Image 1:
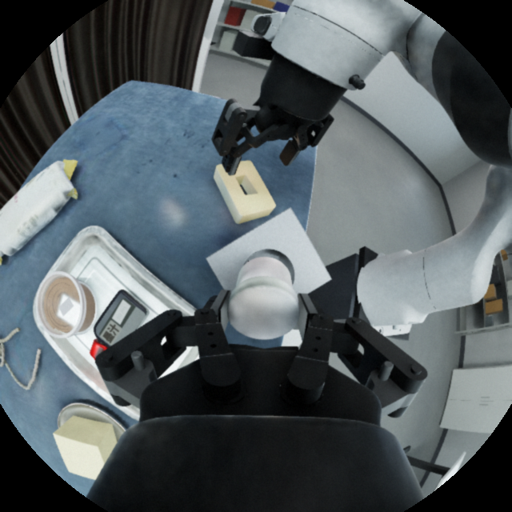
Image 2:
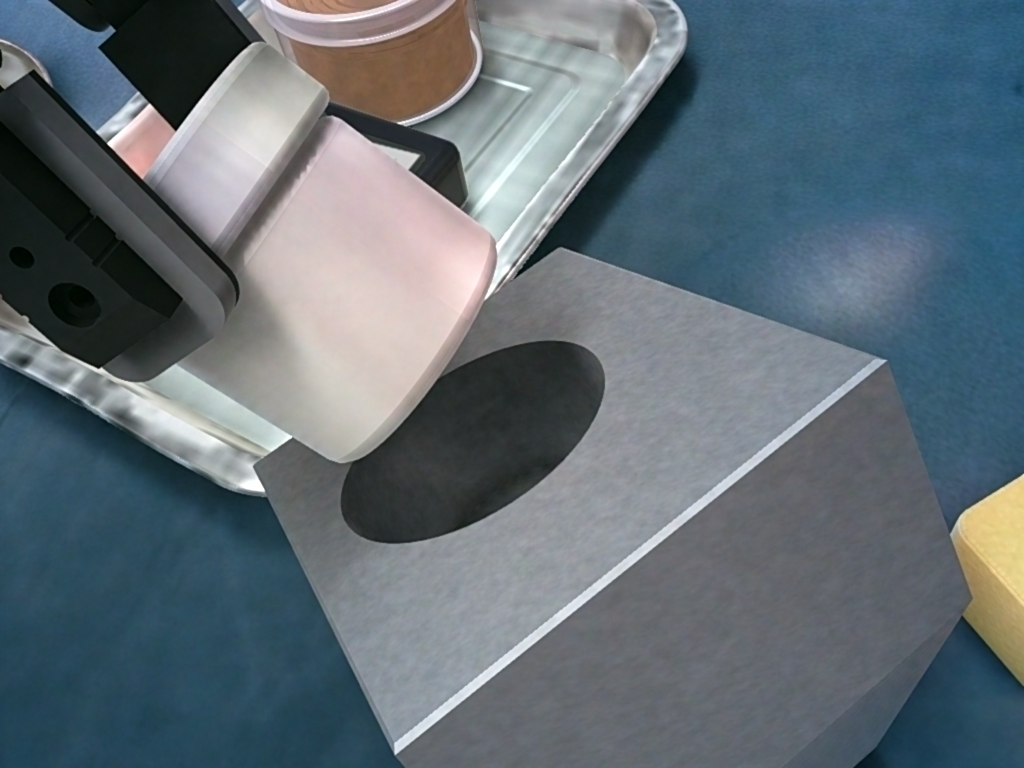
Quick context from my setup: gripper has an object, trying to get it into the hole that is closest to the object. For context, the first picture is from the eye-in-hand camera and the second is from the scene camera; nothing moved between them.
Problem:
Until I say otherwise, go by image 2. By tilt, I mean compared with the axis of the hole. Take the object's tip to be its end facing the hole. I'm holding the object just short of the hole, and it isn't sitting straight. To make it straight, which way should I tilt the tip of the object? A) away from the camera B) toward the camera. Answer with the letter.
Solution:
A
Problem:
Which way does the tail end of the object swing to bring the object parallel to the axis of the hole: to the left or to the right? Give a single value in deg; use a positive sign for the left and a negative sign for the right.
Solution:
-22
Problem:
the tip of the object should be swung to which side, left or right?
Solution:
left
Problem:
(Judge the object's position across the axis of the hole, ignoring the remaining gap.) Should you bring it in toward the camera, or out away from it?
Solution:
In toward the camera
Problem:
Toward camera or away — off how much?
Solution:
3 mm away from the camera.
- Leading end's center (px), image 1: (264, 279)
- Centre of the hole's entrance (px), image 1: (268, 275)
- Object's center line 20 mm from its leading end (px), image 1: (264, 292)
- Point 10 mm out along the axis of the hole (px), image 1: (267, 277)
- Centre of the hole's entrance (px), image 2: (468, 433)
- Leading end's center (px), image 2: (419, 351)
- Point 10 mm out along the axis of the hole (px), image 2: (441, 390)
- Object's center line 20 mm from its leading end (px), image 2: (321, 284)
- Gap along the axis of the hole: 17 mm
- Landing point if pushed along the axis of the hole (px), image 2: (466, 425)
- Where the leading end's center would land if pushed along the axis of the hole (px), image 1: (265, 276)
